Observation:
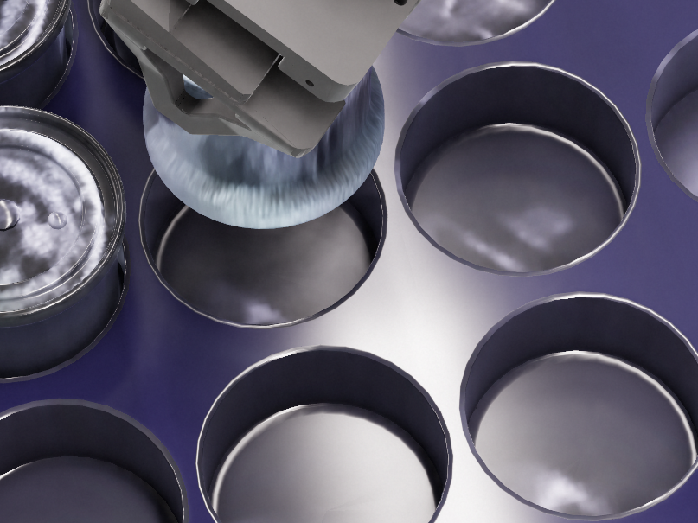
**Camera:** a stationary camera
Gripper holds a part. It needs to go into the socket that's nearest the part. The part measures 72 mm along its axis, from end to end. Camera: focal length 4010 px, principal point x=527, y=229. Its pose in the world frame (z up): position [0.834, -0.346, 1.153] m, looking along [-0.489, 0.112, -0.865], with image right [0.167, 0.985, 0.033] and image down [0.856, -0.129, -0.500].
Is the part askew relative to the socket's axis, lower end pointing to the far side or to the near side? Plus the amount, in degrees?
Near side, 0.1°

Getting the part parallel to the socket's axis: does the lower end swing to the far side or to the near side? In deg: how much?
Far side, 0.1°

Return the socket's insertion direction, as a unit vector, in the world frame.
[0.00, 0.00, -1.00]

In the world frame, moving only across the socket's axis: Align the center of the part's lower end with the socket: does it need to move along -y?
Yes

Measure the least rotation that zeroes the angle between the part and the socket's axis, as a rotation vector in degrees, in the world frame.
[0, 0, 0]

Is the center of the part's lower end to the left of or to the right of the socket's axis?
Right

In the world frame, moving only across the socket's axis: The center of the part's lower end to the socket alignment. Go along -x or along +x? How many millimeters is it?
+x, 8.9 mm

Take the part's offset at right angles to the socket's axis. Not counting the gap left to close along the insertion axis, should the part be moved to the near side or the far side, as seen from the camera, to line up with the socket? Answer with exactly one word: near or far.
near

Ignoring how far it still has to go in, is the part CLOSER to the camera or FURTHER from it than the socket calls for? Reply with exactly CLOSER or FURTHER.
FURTHER

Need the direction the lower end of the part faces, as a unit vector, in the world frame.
[0.00, 0.00, -1.00]
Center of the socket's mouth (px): x=264, y=218
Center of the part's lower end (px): x=264, y=127
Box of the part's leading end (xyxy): [145, 27, 384, 230]
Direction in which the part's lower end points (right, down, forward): [-0.03, 0.50, 0.86]
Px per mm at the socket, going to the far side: 2.9
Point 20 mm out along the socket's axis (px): x=262, y=184
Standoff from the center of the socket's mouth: 37.4 mm
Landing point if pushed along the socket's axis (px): x=267, y=191
